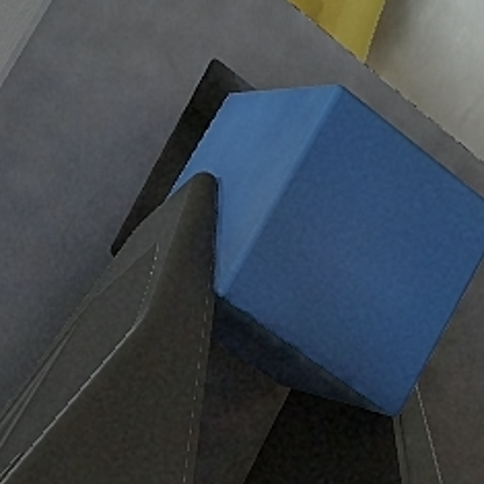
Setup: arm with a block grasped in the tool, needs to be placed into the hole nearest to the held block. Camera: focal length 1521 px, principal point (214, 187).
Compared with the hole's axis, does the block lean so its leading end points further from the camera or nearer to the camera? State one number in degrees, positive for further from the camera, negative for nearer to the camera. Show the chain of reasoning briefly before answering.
Leading end at (255, 240)
20 mm back along its center line: (342, 250)
If it were straight, that would be at (356, 230)
The difference has a component of 15.0 px nearer to the camera
At about 7.49 px/mm, that's 15.0 / 7.49 = 2.0 mm
Its tail end leans asin(2.0 / 20) = 6° that way, so its leading end points further from the camera
Answer: 6
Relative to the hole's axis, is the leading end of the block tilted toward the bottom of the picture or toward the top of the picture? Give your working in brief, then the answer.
Leading end at (255, 240)
20 mm back along its center line: (342, 250)
If it were straight, that would be at (356, 230)
The difference has a component of 18.0 px toward the bottom of the picture
At about 9.3 px/mm, that's 18.0 / 9.3 = 1.9 mm
Its tail end leans asin(1.9 / 20) = 5° that way, so its leading end points toward the top of the picture
Answer: up
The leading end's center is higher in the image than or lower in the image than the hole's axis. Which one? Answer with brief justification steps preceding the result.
Leading end at (255, 240), hole at (248, 215)
Gap along the axis ≈ 2.2 mm
Pushed straight in, it lands at (245, 241)
Its miss has a component of 25.5 px toward the bottom of the picture
Scale that way ≈ 8.3 px/mm
Offset = 25.5 / 8.3 = 3.1 mm
Answer: lower
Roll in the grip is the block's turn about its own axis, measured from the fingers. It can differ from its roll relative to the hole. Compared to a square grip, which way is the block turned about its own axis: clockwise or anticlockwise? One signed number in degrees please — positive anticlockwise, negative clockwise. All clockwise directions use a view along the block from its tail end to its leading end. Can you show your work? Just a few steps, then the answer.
Across its leading end, its midline runs from (202, 333) to (307, 151)
Square in the fingers, that would run from (203, 334) to (306, 150)
So it's rolled about 1° clockwise
Answer: -1
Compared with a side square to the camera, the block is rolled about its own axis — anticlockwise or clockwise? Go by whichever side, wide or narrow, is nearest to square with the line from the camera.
clockwise
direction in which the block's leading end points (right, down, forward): [-0.44, -0.02, 0.90]
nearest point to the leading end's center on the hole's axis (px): (258, 214)
